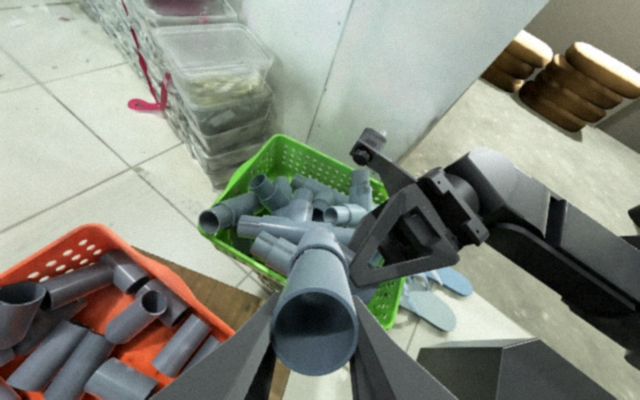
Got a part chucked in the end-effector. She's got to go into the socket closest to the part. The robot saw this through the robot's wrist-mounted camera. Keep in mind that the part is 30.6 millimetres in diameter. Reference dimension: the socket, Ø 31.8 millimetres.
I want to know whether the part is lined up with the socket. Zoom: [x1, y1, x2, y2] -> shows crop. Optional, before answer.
[250, 200, 390, 340]
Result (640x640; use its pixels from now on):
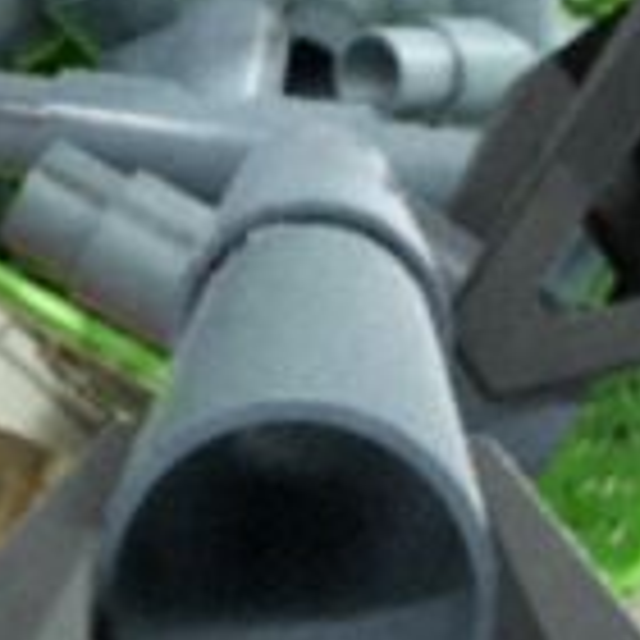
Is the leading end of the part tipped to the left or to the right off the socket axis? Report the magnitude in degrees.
right, 0.9°
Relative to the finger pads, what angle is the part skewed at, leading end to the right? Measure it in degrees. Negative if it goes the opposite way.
1.1
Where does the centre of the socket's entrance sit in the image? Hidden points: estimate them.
(310, 340)
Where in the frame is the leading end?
(311, 345)
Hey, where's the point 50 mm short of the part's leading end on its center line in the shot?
(296, 556)
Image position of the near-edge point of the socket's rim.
(314, 215)
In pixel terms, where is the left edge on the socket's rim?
(185, 336)
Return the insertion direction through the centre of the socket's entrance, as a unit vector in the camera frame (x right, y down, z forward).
[0.00, 0.01, 1.00]
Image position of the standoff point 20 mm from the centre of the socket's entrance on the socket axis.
(308, 394)
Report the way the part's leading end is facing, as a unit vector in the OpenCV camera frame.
[0.02, -0.01, 1.00]
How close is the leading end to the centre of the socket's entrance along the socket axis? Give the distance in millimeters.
7.1 mm
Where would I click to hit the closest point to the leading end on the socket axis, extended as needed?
(309, 357)
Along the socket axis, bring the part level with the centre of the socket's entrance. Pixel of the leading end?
(312, 328)
